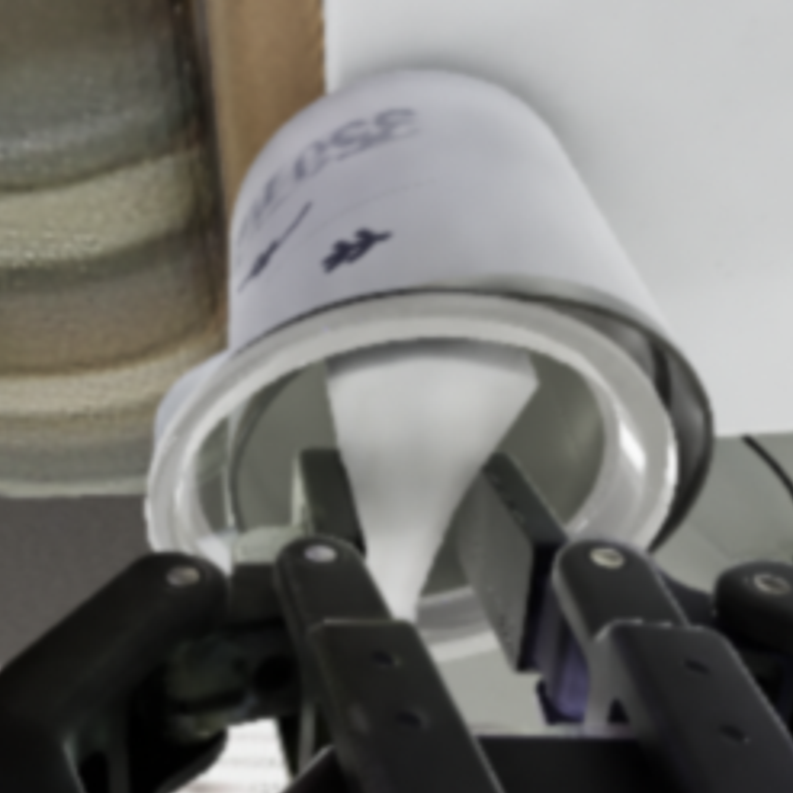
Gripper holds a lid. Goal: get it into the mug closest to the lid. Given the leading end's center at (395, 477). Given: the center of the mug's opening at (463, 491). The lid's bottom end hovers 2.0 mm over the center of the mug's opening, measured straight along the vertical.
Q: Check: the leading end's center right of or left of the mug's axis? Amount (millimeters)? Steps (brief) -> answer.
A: Leading end at (395, 477), mug at (463, 491)
Gap along the axis ≈ 2.0 mm
Pushed straight in, it lands at (393, 469)
Its miss has a component of 63.5 px left
Scale that way ≈ 5.5 px/mm
Offset = 63.5 / 5.5 = 11.5 mm
Answer: 11.5 mm left
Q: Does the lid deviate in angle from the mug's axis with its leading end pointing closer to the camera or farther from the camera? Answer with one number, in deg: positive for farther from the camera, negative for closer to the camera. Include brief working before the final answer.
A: If it were straight, the lid would be seen about 45° from end-on
It's seen about 47° from end-on
Its back end leans 47 - 45 = 2° farther from the camera, so its leading end points closer to the camera
Answer: -2
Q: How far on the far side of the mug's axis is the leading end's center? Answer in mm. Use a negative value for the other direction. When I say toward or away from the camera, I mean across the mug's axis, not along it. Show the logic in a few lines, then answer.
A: Leading end at (395, 477), mug at (463, 491)
Gap along the axis ≈ 2.0 mm
Pushed straight in, it lands at (393, 469)
Its miss has a component of 34.0 px closer to the camera
Scale that way ≈ 3.75 px/mm
Offset = 34.0 / 3.75 = 9.1 mm
Answer: -9.1
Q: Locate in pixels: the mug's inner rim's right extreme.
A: (708, 445)
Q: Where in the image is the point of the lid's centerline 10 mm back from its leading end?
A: (403, 518)
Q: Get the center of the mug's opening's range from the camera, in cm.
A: 18.3 cm
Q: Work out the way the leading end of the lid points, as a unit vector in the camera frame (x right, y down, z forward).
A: [0.02, -0.68, 0.73]
